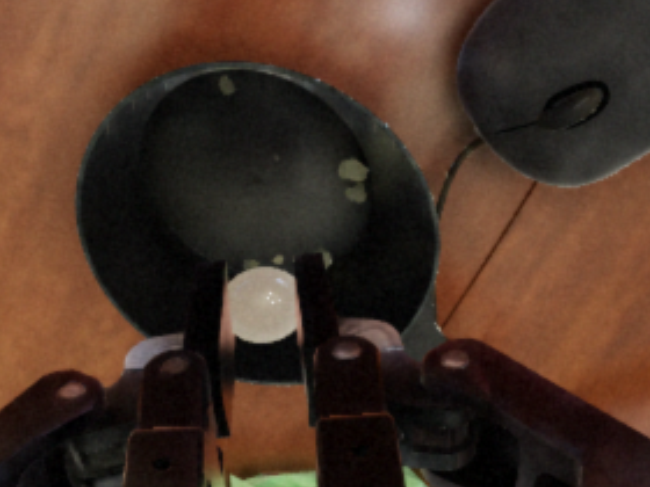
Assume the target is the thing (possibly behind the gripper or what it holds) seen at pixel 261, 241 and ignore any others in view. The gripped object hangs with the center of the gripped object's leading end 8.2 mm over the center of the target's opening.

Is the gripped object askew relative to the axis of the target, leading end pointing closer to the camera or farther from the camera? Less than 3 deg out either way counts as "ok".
Closer
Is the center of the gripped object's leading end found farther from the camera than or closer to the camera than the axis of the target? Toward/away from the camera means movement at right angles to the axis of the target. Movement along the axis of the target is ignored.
Farther
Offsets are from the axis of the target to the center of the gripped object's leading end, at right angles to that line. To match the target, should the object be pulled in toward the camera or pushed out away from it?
Pulled in
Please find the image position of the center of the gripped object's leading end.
[262, 294]
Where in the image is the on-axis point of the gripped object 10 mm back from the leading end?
[264, 321]
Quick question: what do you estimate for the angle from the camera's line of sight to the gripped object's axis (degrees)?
37
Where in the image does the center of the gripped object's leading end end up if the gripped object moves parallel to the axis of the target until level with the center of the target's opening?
[261, 277]
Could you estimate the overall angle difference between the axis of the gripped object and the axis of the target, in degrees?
6
